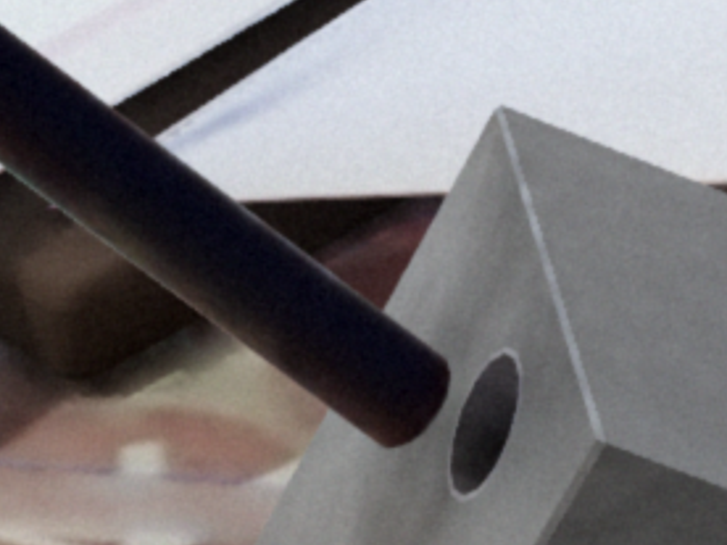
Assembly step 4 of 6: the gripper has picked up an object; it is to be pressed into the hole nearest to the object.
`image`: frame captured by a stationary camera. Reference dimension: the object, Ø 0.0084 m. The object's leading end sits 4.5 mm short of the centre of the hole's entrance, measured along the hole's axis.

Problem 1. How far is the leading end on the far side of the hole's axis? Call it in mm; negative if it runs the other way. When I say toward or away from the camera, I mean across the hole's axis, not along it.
2.9

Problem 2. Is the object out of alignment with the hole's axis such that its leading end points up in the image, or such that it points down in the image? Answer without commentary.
Down

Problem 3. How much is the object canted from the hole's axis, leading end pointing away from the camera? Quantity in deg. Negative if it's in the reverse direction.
10

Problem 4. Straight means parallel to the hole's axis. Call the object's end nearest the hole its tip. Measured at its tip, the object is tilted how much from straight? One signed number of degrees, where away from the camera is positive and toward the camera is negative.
+10°
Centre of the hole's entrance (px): [484, 424]
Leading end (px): [416, 404]
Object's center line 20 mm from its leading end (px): [220, 258]
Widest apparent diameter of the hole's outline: 146 px
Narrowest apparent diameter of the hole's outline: 52 px
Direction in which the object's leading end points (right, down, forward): [0.77, 0.59, 0.23]
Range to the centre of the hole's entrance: 24.3 cm
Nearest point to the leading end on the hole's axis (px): [430, 403]
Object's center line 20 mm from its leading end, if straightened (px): [176, 313]
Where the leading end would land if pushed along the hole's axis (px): [469, 425]
